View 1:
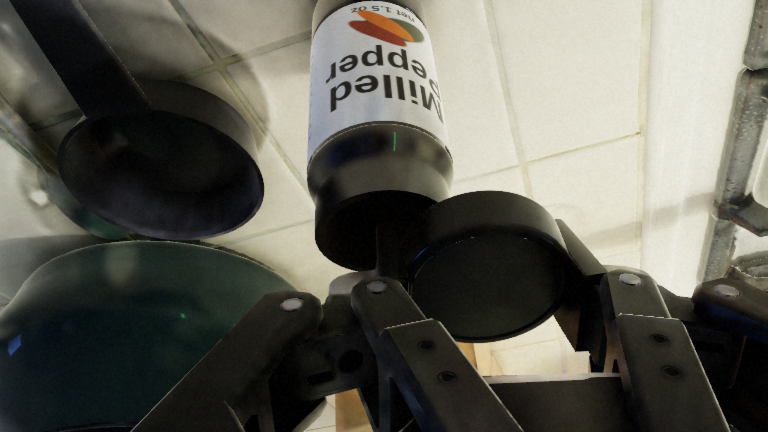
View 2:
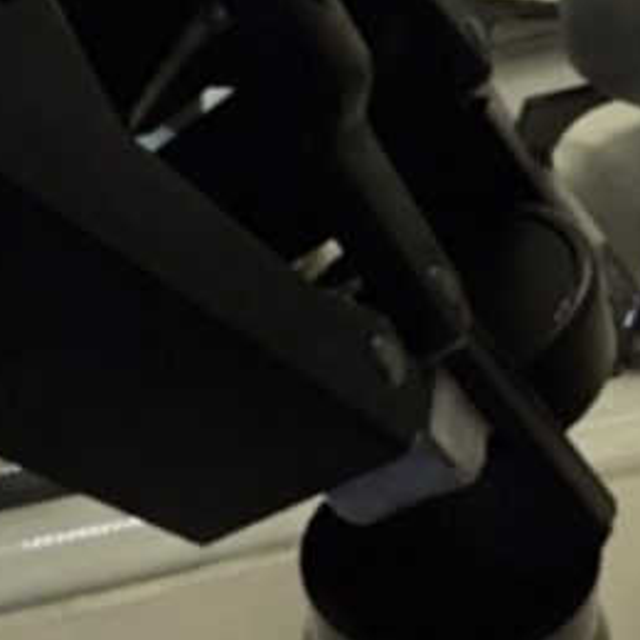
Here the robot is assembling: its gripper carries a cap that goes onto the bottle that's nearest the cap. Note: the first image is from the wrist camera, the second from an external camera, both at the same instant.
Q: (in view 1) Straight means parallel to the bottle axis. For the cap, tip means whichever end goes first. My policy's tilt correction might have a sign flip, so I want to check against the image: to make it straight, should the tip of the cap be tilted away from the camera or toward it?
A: The tip should be tilted toward the camera.
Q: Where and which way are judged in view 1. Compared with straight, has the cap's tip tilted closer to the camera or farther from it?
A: Farther from the camera.
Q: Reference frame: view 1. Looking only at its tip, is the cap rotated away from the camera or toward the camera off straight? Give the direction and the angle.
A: Away from the camera, 12.1°
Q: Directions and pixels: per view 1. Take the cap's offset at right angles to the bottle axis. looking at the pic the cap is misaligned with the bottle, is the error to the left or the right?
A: to the right
